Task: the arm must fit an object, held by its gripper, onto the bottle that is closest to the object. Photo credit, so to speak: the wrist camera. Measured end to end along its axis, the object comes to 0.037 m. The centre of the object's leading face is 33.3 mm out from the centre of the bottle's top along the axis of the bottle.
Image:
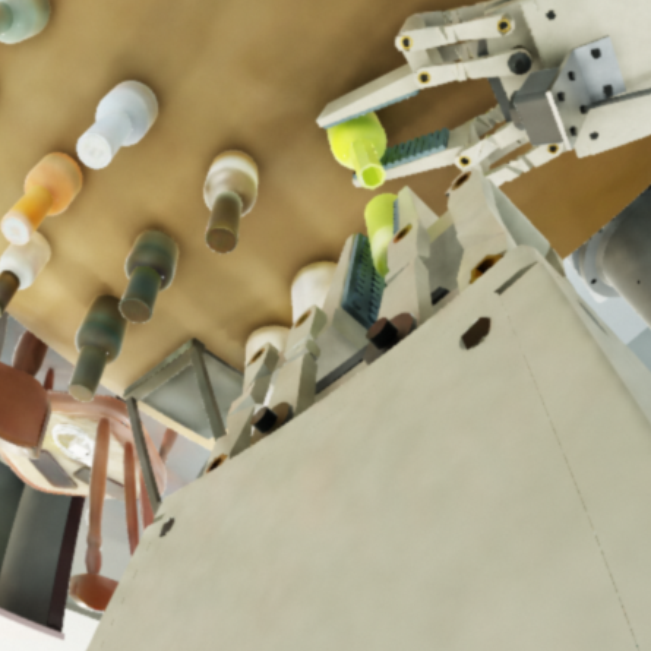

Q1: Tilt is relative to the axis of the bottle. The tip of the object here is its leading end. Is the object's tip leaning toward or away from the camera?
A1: It's leaning away from the camera.

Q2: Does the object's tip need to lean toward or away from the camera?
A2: It needs to lean toward the camera.

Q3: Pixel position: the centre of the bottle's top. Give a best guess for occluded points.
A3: (372, 176)

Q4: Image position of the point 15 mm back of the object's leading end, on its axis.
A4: (391, 230)

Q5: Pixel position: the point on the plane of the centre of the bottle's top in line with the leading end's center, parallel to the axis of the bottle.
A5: (371, 175)
